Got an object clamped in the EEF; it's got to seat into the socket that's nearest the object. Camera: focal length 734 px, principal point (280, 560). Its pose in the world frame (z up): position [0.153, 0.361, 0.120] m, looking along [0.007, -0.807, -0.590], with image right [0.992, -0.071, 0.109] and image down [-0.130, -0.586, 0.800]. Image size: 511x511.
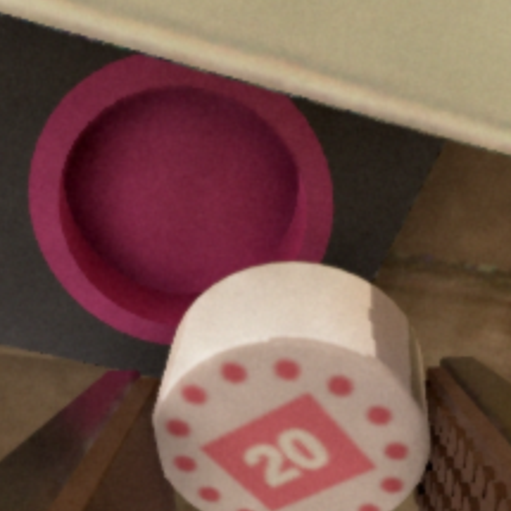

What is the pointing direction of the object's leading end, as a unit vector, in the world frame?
[0.17, -0.03, -0.98]
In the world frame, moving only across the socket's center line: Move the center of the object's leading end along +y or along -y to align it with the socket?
+y
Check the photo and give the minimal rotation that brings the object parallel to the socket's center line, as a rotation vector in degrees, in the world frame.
[2, 10, 0]
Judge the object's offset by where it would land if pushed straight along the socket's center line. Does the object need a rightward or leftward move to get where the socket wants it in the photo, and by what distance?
Leftward, 12.9 mm
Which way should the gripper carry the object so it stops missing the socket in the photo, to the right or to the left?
It should carry it to the left.
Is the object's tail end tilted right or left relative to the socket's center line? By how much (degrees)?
10.1° left
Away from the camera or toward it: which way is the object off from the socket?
away
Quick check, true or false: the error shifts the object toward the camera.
False
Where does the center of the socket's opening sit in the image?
(185, 222)
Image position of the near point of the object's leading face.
(288, 261)
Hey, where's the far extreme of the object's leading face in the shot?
(300, 467)
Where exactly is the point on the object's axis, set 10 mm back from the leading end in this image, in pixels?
(291, 426)
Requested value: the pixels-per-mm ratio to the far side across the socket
6.5
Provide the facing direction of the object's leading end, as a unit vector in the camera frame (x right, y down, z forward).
[0.07, -0.79, 0.61]
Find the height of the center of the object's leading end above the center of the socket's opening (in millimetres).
25.8
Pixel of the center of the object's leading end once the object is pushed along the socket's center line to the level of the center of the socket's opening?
(276, 272)
